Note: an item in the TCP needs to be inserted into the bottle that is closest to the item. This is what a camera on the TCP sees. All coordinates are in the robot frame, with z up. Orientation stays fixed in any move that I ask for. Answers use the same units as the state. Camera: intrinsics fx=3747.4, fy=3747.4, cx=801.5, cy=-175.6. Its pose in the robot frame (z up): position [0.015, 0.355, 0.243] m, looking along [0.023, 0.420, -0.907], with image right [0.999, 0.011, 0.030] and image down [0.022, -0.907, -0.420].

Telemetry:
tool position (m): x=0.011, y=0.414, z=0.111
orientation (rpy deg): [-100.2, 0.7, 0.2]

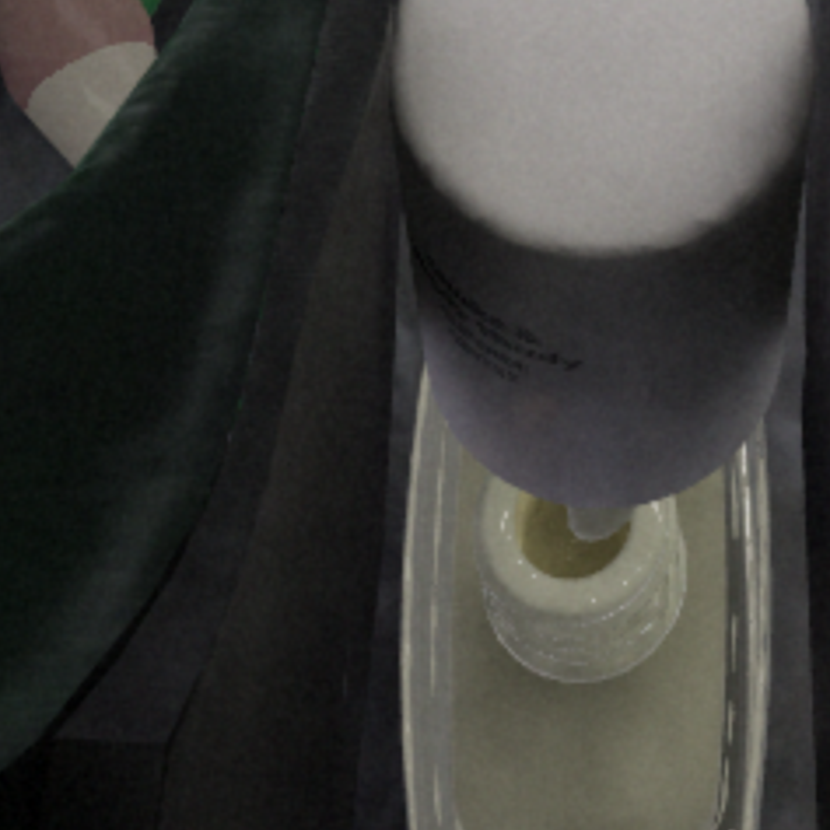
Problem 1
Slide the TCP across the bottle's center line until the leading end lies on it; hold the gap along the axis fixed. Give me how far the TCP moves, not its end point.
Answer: x=-0.002, y=0.005, z=0.000
